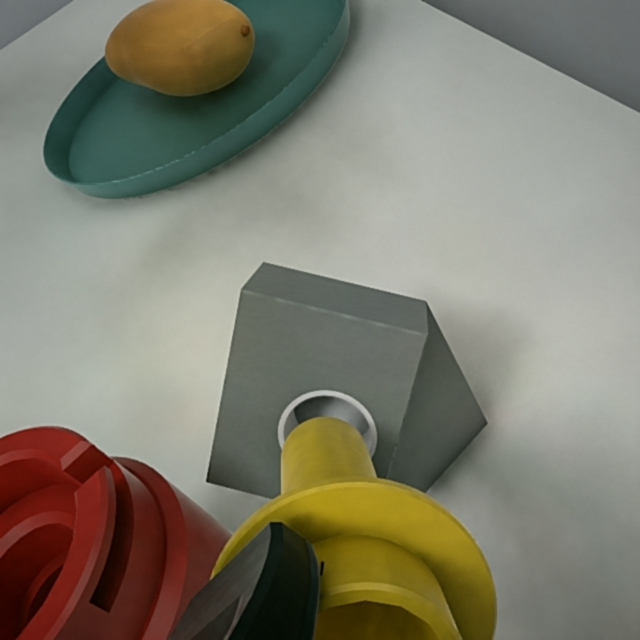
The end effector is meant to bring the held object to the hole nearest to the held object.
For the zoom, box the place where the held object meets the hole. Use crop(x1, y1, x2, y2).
crop(110, 300, 450, 640)
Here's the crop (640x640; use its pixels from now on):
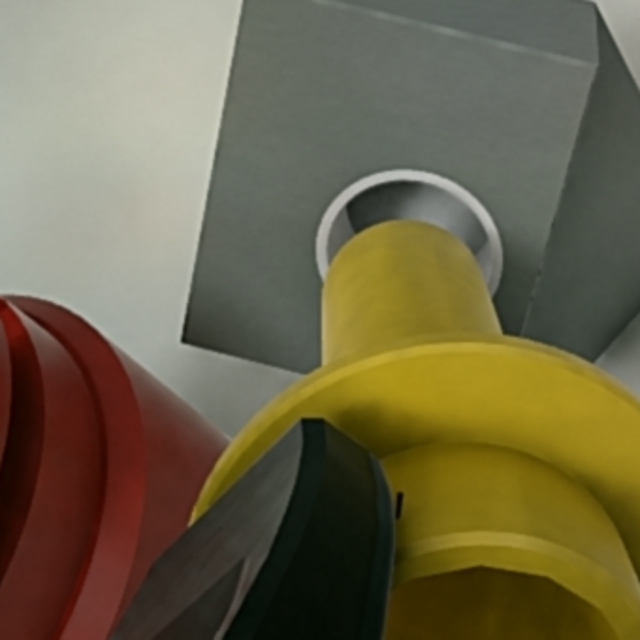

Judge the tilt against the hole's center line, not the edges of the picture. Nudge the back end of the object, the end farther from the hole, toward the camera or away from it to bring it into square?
Away from it

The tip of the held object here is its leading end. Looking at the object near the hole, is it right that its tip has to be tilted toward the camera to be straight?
Yes

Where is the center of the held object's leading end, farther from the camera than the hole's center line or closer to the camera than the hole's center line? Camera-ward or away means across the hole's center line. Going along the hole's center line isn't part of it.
Farther

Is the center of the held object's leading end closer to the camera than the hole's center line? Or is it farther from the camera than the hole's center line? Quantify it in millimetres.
0.9 mm farther

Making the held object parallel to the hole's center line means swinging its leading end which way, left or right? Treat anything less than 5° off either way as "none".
Right

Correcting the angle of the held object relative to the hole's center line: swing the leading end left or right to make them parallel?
Right

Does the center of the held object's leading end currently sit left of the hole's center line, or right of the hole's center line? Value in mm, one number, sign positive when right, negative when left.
0.5
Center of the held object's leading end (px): x=403, y=296
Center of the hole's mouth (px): x=408, y=256
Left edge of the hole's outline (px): x=327, y=236
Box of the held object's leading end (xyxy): [322, 218, 484, 372]
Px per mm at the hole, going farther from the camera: 6.9
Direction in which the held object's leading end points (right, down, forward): [-0.05, -0.17, 0.98]
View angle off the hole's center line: 28°
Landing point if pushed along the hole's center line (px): x=411, y=263
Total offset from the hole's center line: 1.0 mm
